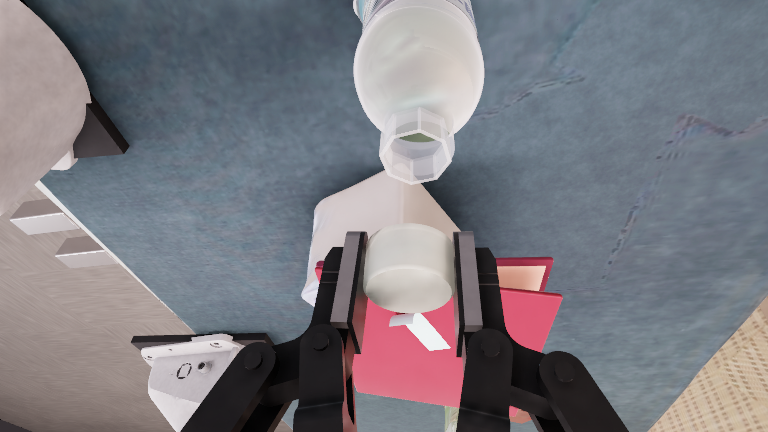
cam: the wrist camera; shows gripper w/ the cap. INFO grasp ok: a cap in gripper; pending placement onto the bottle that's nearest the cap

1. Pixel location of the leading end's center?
(409, 251)
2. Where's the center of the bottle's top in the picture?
(415, 158)
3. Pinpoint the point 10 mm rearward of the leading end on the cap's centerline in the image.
(408, 274)
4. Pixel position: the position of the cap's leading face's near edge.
(409, 223)
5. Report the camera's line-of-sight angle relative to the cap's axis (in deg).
54
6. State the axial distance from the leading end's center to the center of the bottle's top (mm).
25.8
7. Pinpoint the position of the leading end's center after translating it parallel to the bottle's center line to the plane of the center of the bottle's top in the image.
(410, 199)
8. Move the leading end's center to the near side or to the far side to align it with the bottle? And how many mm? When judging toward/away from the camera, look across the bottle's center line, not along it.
21.3 mm to the near side
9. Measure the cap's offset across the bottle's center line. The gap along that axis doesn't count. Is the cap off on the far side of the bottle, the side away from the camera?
Yes
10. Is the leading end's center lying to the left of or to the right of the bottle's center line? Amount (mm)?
1.8 mm left
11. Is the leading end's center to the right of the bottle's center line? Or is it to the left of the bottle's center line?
left
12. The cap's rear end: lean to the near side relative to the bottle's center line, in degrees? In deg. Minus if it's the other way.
-2
